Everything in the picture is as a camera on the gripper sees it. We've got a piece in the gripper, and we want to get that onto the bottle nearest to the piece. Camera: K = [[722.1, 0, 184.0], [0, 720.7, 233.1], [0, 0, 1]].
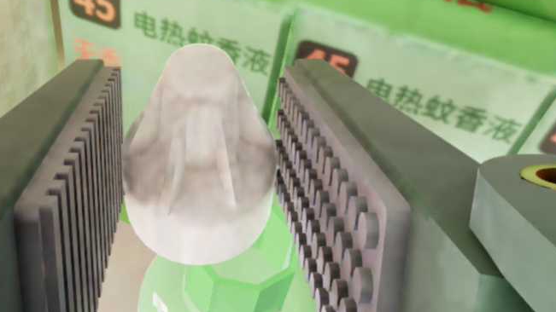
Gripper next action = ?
Tilt the piece's top 2° to the right and 9° further from the camera, pivoting on its leading end. Shift the piece 10 mm to the right and 4 mm nearer to the camera. Then slide it straight on.
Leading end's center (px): x=198, y=197
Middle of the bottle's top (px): x=246, y=241
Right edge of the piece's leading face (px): x=271, y=209
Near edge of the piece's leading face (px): x=185, y=264
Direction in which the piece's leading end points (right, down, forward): [0.01, 0.40, 0.92]
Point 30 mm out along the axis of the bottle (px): x=270, y=138
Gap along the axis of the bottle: 5 mm
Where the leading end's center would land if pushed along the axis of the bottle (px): x=196, y=213
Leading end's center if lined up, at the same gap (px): x=249, y=226
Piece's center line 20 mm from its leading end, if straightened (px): x=207, y=126
